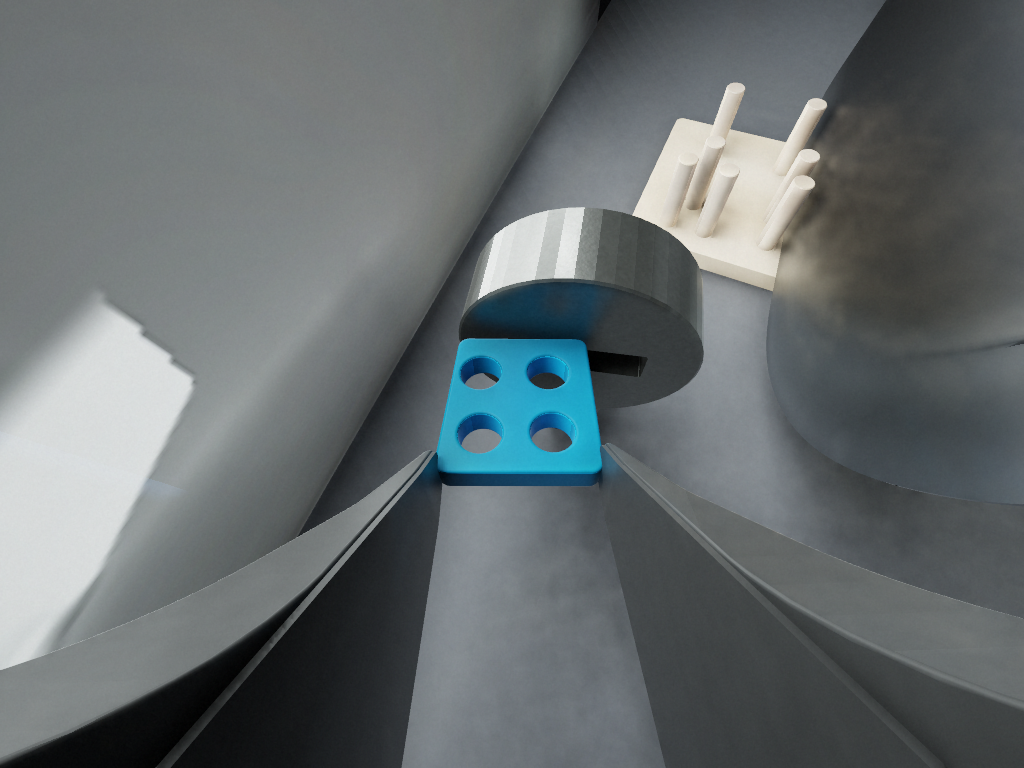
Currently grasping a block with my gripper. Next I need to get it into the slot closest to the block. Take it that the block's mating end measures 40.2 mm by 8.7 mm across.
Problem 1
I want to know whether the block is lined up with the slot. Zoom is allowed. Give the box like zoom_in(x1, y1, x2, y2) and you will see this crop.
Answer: zoom_in(340, 140, 830, 630)
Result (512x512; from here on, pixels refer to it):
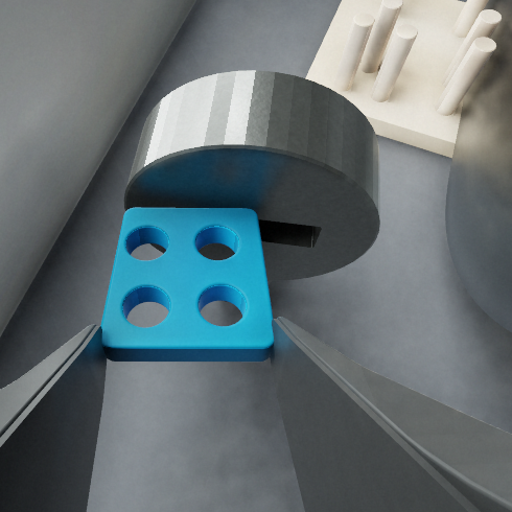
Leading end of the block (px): (189, 215)
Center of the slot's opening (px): (245, 228)
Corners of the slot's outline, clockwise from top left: (173, 209), (322, 227), (313, 247), (176, 230)
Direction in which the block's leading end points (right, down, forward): [0.02, -0.81, 0.59]
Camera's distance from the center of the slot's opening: 14.8 cm
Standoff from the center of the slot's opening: 3 mm
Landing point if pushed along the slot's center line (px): (191, 207)
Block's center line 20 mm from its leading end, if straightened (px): (177, 275)

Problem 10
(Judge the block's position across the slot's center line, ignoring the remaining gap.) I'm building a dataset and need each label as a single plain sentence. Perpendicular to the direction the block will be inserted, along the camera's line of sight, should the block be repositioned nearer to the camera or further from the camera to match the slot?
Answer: It should be repositioned further from the camera.

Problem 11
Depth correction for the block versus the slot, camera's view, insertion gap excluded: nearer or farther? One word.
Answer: farther

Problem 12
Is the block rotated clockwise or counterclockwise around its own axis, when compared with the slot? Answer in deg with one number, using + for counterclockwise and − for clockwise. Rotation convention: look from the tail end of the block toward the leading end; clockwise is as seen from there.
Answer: -1.2

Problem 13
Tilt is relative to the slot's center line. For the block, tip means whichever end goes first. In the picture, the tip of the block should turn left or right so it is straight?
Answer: right

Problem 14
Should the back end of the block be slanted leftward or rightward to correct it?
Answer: It should be slanted leftward.

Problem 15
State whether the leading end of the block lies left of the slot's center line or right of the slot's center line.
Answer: Left

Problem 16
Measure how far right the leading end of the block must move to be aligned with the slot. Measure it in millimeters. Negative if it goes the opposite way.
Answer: 17

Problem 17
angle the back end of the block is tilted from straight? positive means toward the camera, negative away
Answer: +10.2°
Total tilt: 13.7°
